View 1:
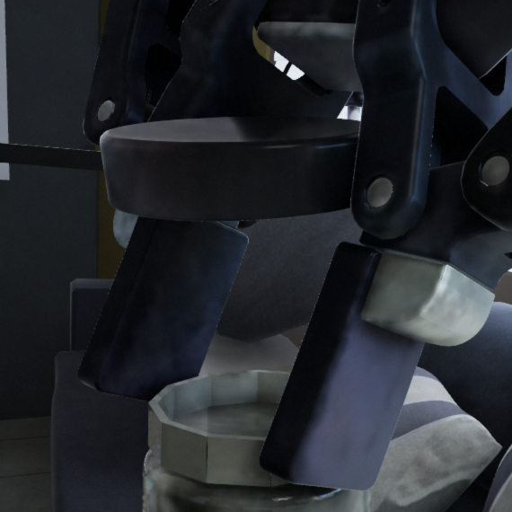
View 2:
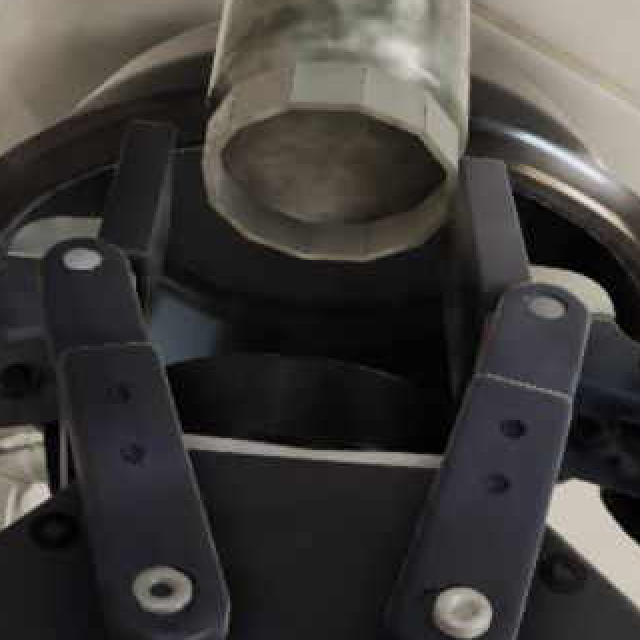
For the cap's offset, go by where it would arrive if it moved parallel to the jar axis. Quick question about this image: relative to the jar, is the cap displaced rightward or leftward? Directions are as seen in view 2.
It's displaced leftward.

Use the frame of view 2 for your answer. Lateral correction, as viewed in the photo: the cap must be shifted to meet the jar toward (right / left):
Right

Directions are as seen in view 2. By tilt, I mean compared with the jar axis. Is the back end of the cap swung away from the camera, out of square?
Yes

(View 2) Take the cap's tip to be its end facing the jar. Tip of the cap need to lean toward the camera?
No

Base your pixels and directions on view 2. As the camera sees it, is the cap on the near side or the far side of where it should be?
the far side

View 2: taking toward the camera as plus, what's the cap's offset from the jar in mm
-2.9 mm

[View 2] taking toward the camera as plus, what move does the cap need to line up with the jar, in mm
+2.9 mm
